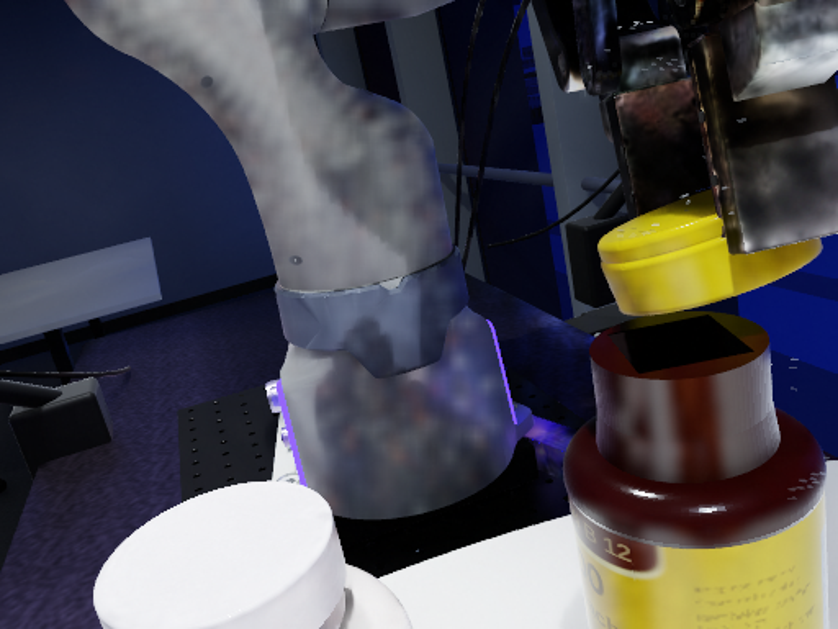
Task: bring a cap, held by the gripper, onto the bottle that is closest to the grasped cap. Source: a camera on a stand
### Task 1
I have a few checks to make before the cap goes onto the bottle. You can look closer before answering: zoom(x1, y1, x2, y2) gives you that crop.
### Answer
zoom(488, 130, 838, 480)
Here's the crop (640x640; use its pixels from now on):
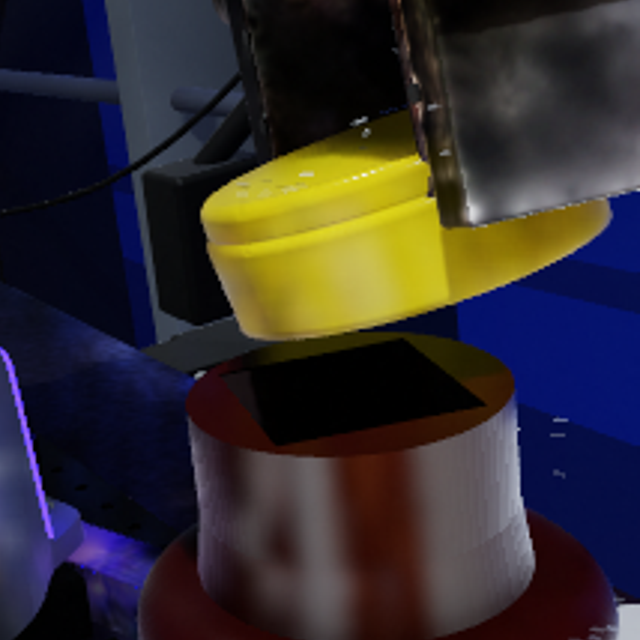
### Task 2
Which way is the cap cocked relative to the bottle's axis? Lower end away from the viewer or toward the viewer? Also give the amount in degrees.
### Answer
6° toward
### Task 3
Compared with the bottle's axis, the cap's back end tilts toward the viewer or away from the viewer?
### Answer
Away
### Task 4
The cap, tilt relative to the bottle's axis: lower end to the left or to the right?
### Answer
Right
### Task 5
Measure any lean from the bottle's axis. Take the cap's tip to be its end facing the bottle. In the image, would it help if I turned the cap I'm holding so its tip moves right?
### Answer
No
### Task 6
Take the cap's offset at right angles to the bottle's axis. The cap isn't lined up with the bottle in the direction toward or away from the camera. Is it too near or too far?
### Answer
Too far
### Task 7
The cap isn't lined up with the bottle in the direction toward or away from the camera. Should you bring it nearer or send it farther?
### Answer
Nearer
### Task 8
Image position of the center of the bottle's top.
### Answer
[343, 388]
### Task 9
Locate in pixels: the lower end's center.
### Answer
[416, 268]
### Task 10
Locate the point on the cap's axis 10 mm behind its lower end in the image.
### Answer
[386, 184]
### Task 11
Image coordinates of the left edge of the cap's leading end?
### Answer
[240, 323]
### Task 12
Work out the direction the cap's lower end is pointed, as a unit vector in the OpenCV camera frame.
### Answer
[0.37, 0.92, 0.13]
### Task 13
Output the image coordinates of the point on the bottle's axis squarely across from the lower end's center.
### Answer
[337, 322]
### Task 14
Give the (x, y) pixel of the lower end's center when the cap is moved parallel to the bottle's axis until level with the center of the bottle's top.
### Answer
[420, 331]
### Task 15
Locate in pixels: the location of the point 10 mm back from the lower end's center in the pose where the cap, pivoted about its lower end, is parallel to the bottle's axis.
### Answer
[409, 181]
